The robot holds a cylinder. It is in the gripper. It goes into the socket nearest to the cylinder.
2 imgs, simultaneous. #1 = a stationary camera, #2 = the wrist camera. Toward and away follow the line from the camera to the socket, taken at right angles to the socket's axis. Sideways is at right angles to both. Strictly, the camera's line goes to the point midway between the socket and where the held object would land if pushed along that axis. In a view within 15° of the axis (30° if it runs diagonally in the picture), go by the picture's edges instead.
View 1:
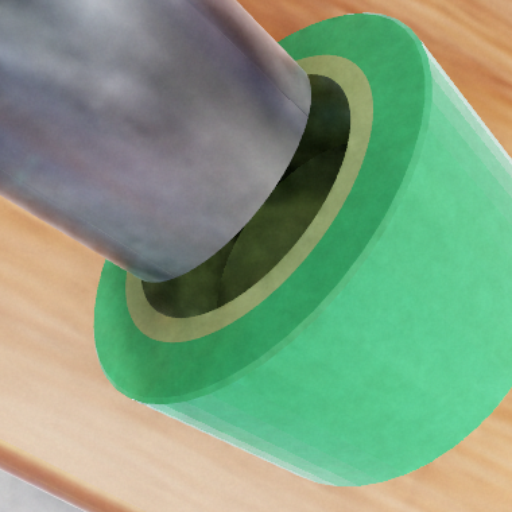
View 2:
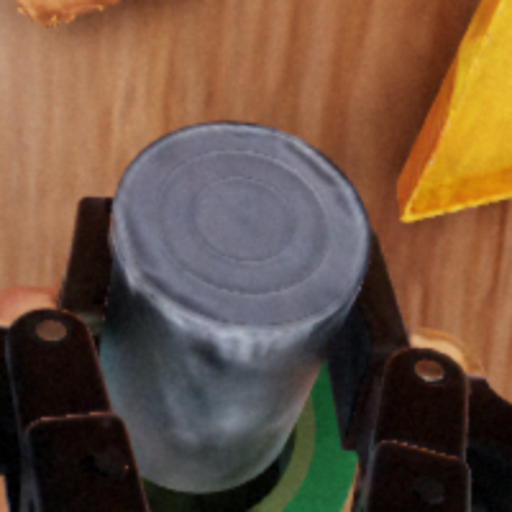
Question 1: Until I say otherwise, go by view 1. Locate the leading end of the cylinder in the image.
(212, 167)
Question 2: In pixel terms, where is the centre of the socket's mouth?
(236, 189)
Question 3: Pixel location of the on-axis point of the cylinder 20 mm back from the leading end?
(108, 85)
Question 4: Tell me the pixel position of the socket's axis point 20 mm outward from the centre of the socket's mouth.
(137, 111)
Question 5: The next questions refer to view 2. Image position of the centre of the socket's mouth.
(186, 412)
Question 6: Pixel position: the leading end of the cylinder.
(193, 392)
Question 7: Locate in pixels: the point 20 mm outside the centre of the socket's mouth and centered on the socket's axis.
(199, 369)
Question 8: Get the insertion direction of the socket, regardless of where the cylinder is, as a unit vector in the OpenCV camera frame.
[-0.13, 0.62, 0.77]
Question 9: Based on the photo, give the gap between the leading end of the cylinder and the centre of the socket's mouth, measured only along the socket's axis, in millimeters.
4
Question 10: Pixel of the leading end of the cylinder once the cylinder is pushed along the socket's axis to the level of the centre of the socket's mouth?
(191, 401)
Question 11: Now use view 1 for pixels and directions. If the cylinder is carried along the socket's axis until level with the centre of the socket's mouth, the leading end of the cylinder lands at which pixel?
(231, 183)
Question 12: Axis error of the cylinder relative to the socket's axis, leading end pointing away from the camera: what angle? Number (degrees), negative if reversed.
-2
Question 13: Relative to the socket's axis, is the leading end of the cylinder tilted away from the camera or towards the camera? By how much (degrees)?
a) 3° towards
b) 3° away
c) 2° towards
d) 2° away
c
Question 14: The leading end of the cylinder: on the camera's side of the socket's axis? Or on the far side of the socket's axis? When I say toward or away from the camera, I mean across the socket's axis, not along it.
far side
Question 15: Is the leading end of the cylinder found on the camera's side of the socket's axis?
no
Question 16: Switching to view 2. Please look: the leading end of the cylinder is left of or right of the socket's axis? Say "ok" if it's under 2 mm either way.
ok
